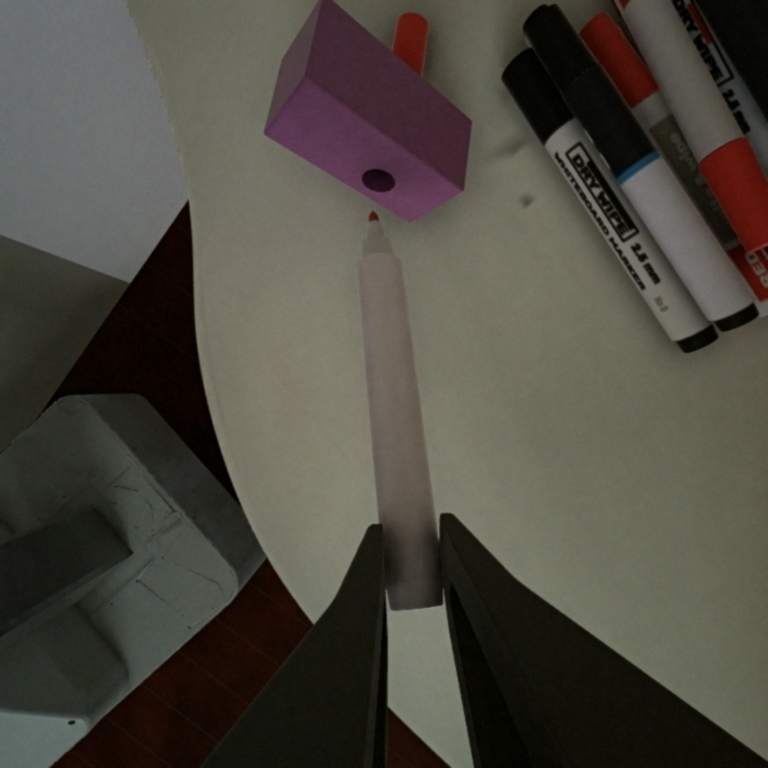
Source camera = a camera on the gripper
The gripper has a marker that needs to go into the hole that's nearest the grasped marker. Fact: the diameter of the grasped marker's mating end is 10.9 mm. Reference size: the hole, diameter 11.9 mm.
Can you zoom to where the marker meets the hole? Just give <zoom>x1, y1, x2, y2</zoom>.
<zoom>300, 110, 490, 300</zoom>
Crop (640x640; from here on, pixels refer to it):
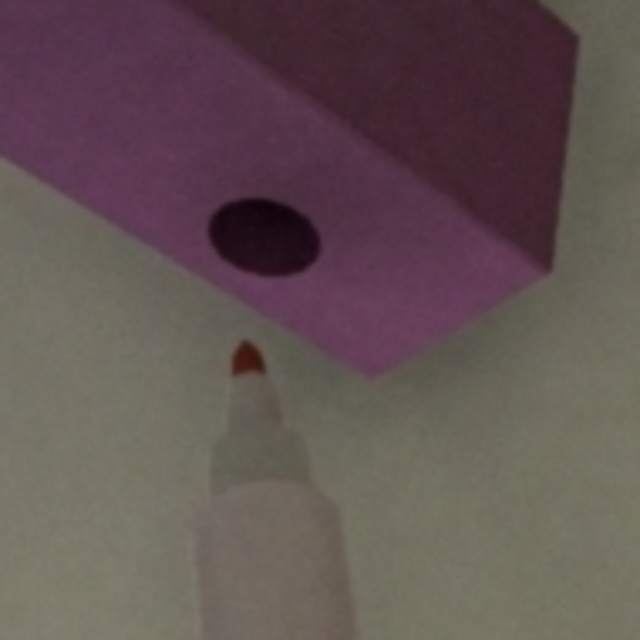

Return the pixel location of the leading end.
[245, 344]

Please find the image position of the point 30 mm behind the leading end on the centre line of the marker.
[272, 587]

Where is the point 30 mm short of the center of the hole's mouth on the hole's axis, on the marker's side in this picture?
[220, 495]

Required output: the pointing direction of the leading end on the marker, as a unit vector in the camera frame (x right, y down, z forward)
[-0.09, -0.91, 0.39]

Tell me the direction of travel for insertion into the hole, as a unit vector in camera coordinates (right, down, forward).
[0.14, -0.96, 0.23]

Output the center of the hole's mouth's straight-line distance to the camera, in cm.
17.4 cm

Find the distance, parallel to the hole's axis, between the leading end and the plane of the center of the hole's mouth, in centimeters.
1.31 cm

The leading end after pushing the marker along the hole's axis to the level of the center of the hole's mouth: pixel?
[264, 234]

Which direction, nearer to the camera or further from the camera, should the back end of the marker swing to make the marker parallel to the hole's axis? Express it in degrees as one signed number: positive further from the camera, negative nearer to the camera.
11

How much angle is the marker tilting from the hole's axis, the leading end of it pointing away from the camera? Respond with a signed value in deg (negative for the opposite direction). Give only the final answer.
11

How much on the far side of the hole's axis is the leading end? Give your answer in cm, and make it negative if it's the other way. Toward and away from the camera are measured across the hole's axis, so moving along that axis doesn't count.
-0.07

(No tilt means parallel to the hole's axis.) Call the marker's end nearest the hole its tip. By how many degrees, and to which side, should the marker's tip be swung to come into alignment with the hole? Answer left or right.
12 degrees, right

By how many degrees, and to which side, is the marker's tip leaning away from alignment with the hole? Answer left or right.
12 degrees, left
